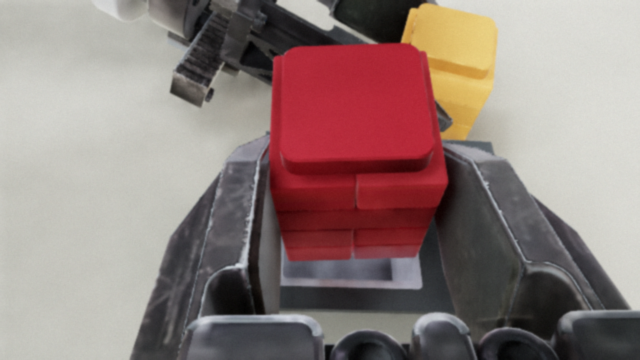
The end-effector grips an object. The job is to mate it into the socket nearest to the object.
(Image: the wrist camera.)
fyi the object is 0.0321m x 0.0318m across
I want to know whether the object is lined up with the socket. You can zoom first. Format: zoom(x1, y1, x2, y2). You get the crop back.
zoom(150, 0, 510, 360)
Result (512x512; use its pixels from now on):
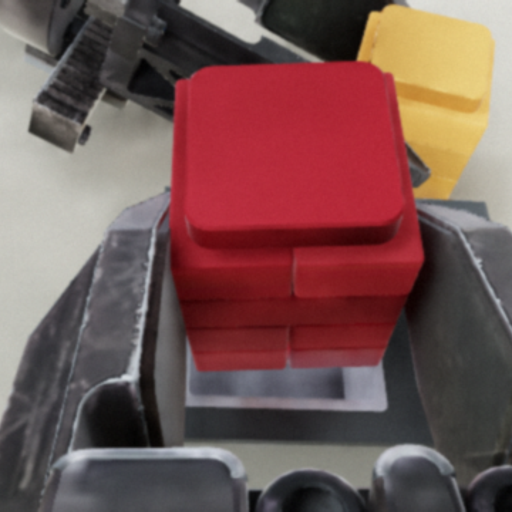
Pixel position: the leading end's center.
(283, 288)
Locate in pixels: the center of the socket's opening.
(280, 314)
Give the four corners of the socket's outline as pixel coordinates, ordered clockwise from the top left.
(196, 239), (357, 246), (375, 400), (189, 395)
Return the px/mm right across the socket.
5.3
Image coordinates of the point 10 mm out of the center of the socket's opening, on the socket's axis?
(287, 288)
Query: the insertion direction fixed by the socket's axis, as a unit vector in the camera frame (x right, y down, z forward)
[-0.08, 0.54, 0.84]
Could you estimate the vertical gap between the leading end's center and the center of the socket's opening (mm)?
6.0
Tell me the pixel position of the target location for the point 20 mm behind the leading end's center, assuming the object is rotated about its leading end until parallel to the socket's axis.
(299, 225)
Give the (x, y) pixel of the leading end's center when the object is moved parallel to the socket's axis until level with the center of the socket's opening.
(279, 303)
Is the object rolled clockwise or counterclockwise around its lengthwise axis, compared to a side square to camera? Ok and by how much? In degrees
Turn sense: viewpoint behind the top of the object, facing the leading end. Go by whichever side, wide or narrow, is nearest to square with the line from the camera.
5° counterclockwise
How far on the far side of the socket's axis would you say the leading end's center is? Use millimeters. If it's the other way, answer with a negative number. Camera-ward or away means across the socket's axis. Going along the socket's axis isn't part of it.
2.3
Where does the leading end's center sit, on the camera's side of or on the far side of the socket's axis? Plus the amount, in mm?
2.3 mm to the far side
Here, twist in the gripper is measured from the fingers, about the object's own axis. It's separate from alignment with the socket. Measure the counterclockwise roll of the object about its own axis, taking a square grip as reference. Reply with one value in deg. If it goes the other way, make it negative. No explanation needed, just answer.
1
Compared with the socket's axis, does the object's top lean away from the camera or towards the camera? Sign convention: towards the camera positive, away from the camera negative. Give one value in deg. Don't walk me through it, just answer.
5
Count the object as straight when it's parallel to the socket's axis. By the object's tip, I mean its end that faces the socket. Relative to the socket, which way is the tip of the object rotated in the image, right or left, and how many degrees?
Right, 5 degrees
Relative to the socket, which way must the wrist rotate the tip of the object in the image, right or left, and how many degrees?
Left, 5 degrees
